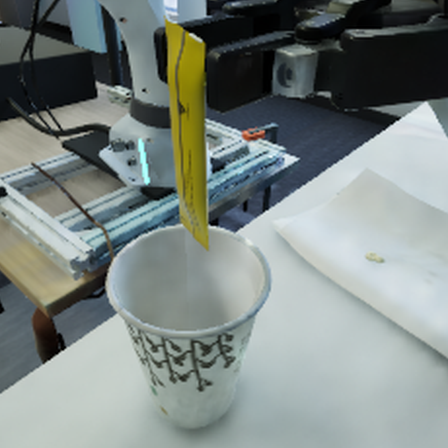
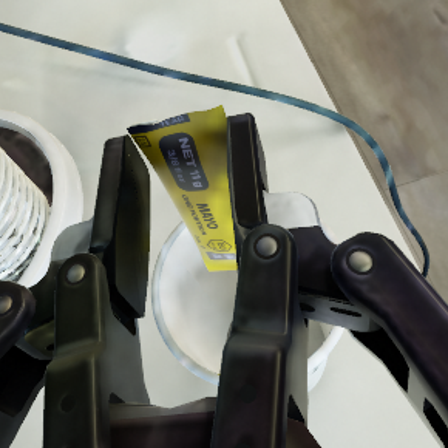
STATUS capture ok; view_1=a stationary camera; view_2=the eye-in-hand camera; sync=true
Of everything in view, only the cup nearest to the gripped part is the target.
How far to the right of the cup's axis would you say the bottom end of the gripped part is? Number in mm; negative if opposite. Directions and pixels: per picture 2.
0.7
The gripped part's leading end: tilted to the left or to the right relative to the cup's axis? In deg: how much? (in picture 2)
Right, 1°
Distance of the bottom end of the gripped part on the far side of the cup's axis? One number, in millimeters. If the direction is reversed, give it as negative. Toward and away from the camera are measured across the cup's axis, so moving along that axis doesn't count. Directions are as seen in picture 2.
-4.2
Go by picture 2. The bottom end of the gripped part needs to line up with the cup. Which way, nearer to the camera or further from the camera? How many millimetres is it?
Further, 4.2 mm
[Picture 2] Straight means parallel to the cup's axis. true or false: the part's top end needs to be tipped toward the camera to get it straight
true
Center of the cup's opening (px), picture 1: (190, 271)
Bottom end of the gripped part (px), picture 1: (193, 237)
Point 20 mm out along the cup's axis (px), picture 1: (189, 242)
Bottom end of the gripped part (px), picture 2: (243, 269)
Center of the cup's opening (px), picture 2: (246, 279)
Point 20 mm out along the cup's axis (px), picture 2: (238, 262)
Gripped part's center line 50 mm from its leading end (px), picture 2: (215, 206)
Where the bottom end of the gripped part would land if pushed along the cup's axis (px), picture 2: (251, 287)
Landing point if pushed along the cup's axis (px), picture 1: (194, 266)
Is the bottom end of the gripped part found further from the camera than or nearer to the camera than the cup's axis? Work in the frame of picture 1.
Further
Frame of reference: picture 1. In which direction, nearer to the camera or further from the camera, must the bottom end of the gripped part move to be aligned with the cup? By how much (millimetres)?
Nearer, 3.7 mm
